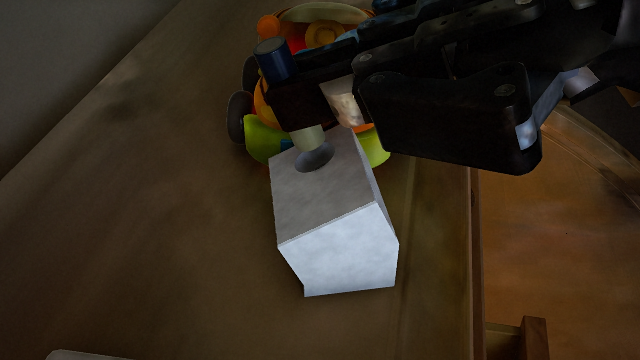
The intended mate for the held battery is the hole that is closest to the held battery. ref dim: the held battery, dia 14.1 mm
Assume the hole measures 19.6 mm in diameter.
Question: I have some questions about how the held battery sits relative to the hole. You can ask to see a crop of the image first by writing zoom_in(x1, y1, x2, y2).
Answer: zoom_in(190, 20, 390, 220)
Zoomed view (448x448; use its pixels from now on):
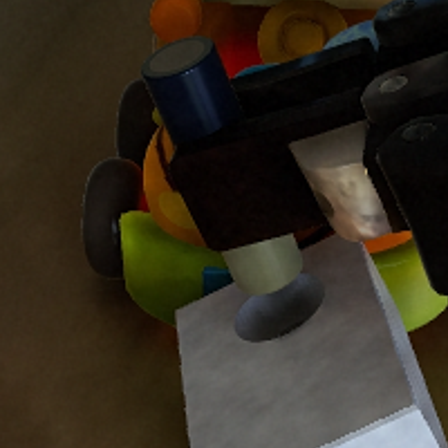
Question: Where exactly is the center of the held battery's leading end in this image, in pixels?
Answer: (272, 278)
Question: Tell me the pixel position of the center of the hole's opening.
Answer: (279, 307)
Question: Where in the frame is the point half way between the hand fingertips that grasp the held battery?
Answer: (199, 174)
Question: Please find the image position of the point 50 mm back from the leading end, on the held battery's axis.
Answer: (177, 58)
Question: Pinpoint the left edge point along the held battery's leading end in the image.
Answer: (240, 293)
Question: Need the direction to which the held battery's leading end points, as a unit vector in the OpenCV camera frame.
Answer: [0.32, 0.73, 0.60]
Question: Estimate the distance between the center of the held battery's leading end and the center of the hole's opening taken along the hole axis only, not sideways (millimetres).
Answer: 2.5 mm
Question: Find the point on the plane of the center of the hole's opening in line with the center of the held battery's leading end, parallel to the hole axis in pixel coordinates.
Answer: (277, 287)
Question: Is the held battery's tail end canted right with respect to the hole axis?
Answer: yes
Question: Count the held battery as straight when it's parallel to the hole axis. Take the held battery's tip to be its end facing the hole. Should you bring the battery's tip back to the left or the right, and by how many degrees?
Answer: The right, 5.6°
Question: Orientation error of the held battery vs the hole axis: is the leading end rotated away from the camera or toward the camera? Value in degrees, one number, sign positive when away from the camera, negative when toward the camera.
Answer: 3.5
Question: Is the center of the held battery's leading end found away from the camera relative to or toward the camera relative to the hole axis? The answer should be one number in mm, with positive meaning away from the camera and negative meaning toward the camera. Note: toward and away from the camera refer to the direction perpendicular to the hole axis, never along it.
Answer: 6.9
